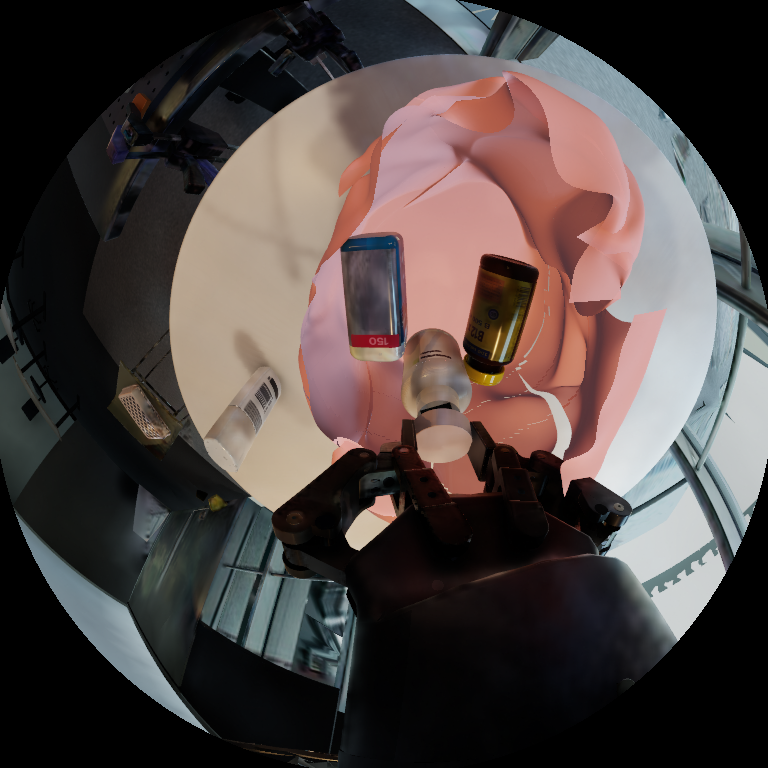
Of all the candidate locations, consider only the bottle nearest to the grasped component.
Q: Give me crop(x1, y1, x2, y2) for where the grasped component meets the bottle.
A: crop(380, 360, 480, 460)
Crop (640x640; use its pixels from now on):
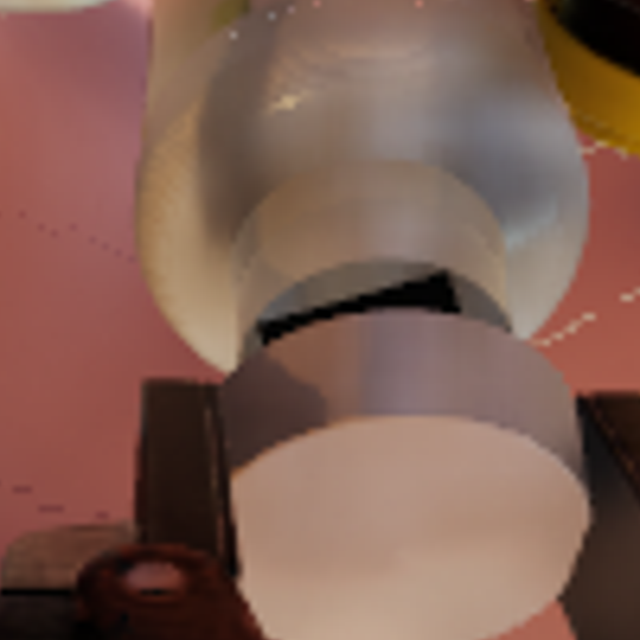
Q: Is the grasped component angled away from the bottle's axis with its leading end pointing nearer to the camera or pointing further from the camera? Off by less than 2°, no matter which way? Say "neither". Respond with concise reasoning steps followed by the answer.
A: Leading end at (387,447)
10 mm back along its center line: (393,524)
If it were straight, that would be at (393,519)
The difference has a component of 5.1 px further from the camera
At about 6.99 px/mm, that's 5.1 / 6.99 = 0.7 mm
Its back end leans asin(0.7 / 10) = 4° that way, so its leading end points nearer to the camera
Answer: Nearer
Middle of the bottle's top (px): (378,368)
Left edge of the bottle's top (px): (237,383)
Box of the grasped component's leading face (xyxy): [197, 311, 576, 562]
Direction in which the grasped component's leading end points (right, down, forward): [0.09, -0.63, 0.77]
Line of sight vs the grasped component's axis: 49°
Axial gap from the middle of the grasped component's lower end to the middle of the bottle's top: 13.9 mm
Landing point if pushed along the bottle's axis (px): (378,355)
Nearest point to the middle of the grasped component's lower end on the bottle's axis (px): (387,460)
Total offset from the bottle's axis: 1.9 mm
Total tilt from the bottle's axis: 4°
